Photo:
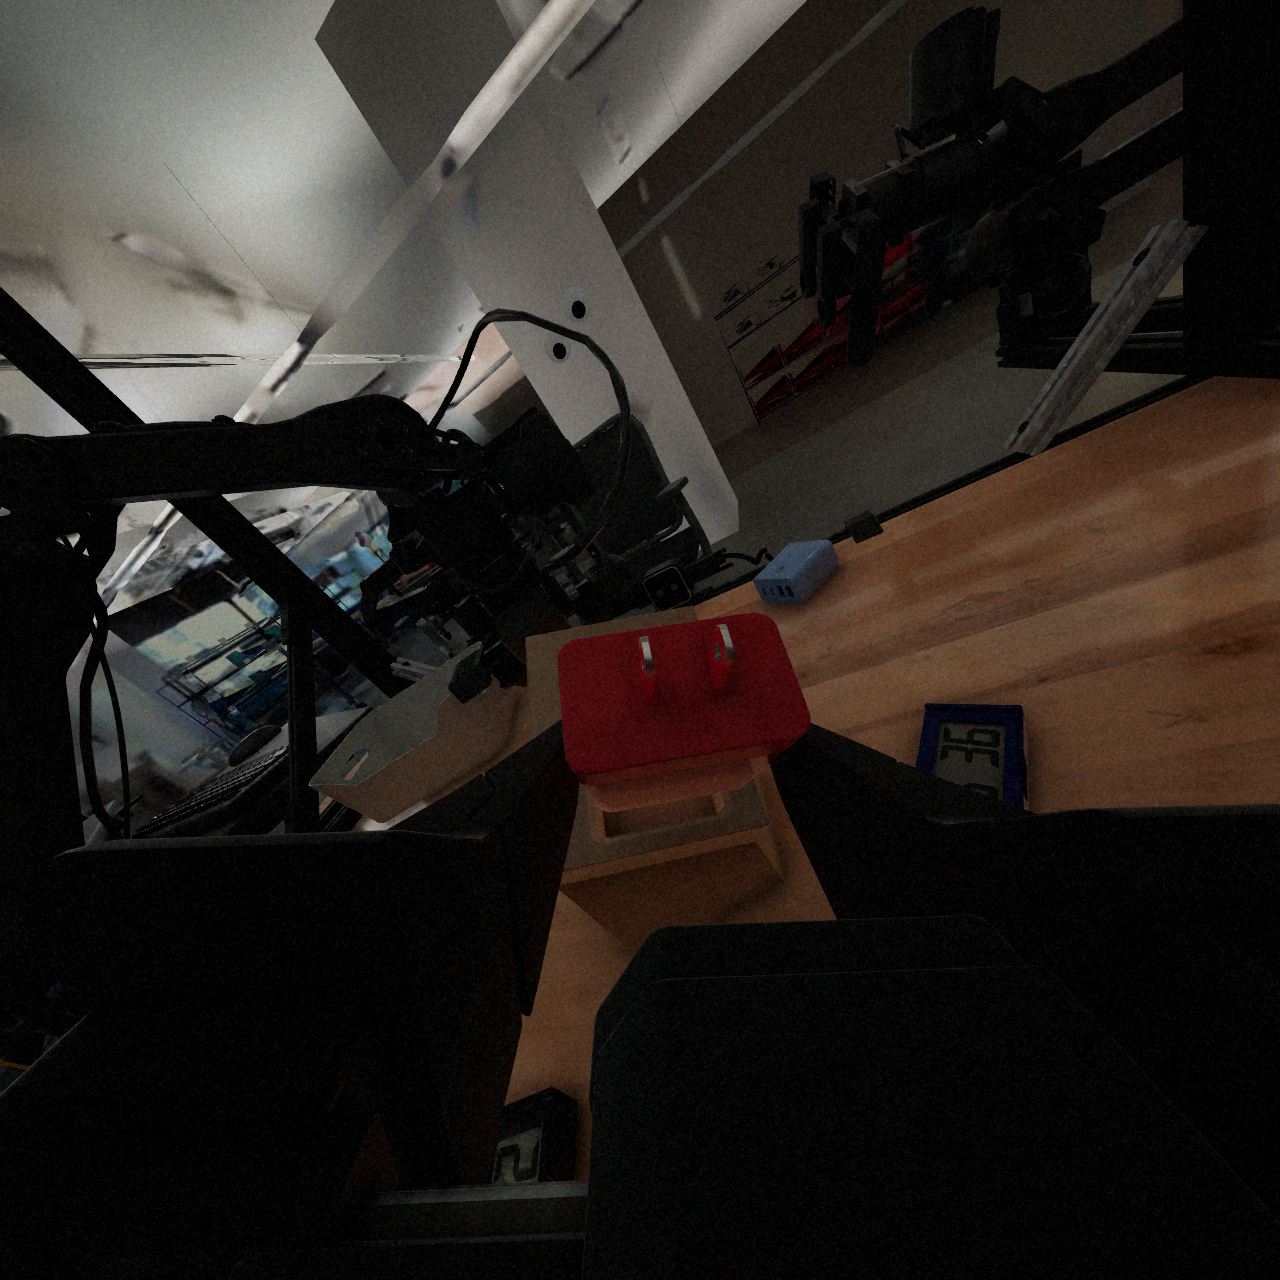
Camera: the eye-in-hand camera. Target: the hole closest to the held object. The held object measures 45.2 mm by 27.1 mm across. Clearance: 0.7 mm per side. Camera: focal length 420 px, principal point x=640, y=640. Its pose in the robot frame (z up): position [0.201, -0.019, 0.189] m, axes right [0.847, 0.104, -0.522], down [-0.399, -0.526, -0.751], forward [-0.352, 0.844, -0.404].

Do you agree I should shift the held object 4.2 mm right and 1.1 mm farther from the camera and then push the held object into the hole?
Not yet. That move goes the wrong way. Tilt the held object's rear end 3° left and 7° farther from the camera, pivoting on its leading end. Move the held object 4.2 mm left and 1.1 mm farther from the camera. Then slide it straight in.
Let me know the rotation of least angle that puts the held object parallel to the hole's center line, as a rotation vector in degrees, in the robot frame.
[-6, -3, 2]
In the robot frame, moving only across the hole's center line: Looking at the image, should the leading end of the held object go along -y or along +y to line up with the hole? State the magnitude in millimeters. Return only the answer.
+y, 0.5 mm
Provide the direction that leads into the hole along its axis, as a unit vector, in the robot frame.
[-0.47, 0.39, -0.79]
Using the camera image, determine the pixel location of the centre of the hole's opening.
x=655, y=785
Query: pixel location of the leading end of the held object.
x=665, y=754
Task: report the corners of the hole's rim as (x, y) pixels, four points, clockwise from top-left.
x=589, y=761, x=705, y=737, x=727, y=811, x=599, y=840
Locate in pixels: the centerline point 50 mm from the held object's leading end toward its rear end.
x=677, y=694
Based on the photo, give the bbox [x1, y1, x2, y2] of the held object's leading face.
[587, 701, 750, 815]
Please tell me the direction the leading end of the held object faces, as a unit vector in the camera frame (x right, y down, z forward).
[0.01, 0.48, 0.88]
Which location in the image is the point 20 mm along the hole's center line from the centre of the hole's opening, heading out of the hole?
x=653, y=768
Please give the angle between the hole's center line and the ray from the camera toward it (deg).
16°
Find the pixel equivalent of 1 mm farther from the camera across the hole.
2.7
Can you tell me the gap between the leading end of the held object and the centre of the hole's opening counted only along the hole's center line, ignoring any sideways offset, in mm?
35.0 mm
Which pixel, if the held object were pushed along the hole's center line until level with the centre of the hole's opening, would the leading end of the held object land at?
x=666, y=787
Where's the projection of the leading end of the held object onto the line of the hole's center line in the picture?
x=651, y=752
